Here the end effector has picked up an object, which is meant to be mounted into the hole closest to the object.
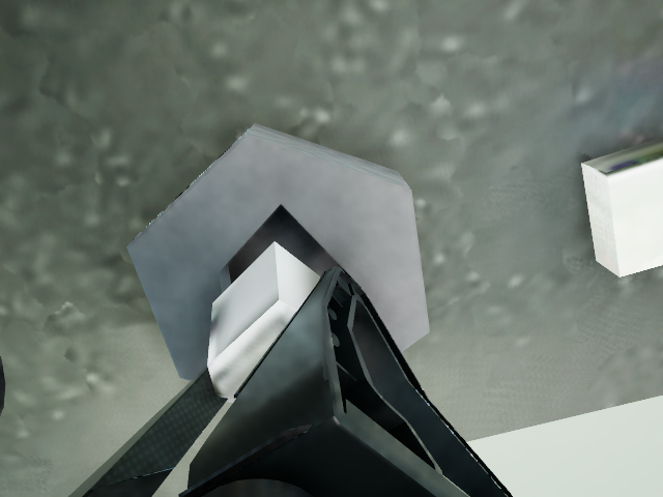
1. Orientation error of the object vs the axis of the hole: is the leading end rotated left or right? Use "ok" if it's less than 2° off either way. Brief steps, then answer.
Leading end at (282, 313)
10 mm back along its center line: (285, 342)
If it were straight, that would be at (280, 334)
The difference has a component of 5.7 px right
At about 3.87 px/mm, that's 5.7 / 3.87 = 1.5 mm
Its rear end leans asin(1.5 / 10) = 9° that way, so its leading end points left
Final answer: Left
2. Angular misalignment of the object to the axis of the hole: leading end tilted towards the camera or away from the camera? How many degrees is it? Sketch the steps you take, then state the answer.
Leading end at (282, 313)
10 mm back along its center line: (285, 342)
If it were straight, that would be at (280, 334)
The difference has a component of 8.4 px away from the camera
At about 3.26 px/mm, that's 8.4 / 3.26 = 2.6 mm
Its rear end leans asin(2.6 / 10) = 15° that way, so its leading end points towards the camera
Final answer: 15° towards
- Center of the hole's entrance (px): (286, 292)
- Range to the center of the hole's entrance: 13.8 cm
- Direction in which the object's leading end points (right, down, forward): [-0.15, -0.62, 0.77]
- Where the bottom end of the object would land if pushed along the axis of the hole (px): (285, 292)
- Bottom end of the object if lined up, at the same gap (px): (284, 314)
